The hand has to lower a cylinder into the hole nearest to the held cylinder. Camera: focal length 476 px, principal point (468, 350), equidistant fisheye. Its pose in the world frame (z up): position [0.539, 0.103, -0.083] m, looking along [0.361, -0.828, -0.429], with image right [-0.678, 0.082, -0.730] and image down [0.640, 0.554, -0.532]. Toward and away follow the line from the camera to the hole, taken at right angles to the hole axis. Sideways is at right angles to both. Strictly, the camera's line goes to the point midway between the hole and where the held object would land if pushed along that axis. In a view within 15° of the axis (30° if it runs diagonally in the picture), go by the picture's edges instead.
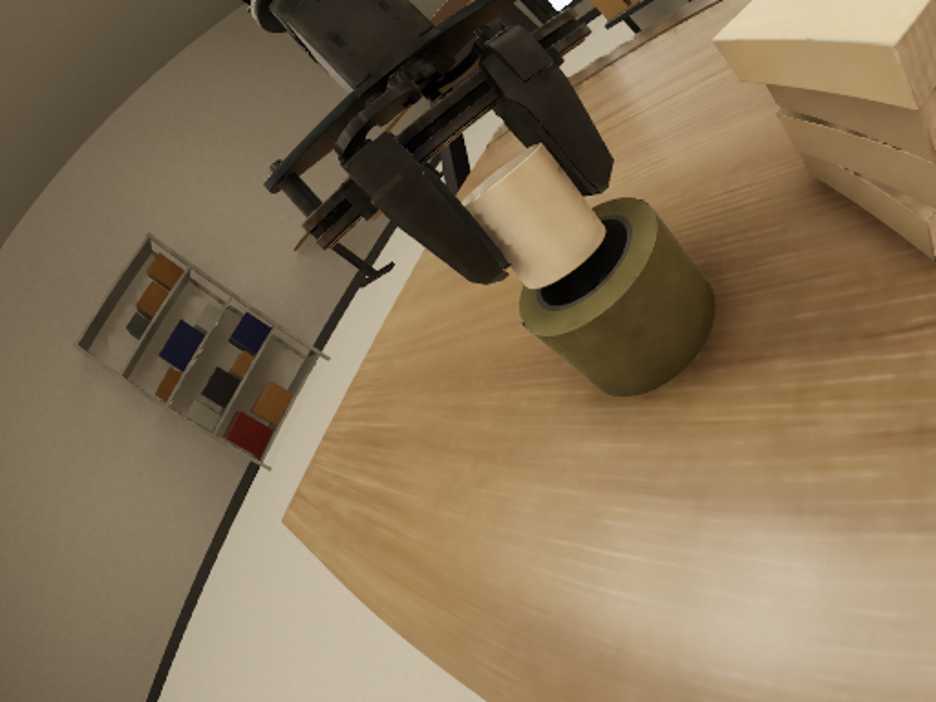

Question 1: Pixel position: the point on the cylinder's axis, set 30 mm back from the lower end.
(501, 176)
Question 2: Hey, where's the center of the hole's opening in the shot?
(582, 260)
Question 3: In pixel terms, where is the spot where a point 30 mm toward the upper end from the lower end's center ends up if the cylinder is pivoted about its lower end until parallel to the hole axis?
(492, 188)
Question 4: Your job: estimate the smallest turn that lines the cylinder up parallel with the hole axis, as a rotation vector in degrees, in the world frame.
[-10, 7, 0]
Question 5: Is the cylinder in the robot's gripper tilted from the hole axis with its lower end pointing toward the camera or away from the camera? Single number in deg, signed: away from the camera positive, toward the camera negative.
-9
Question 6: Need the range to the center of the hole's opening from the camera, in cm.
14.2 cm
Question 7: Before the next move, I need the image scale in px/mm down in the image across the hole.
3.4
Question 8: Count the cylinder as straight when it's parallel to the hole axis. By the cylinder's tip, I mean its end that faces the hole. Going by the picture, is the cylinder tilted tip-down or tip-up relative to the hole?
tip-down
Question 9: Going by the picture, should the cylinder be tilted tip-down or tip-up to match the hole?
tip-up
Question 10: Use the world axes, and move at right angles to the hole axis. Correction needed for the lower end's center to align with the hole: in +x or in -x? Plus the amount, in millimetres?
-x, 3 mm
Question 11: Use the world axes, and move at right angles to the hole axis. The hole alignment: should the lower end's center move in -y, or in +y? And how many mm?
+y, 1 mm
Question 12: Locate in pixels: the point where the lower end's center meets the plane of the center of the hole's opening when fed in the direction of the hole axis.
(574, 265)
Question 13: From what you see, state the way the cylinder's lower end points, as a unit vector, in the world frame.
[0.13, 0.17, -0.98]
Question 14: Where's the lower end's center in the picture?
(565, 256)
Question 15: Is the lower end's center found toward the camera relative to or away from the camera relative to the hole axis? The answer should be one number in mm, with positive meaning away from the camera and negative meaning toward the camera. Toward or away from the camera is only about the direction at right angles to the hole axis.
+1
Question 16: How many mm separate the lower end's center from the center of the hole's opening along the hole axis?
4 mm
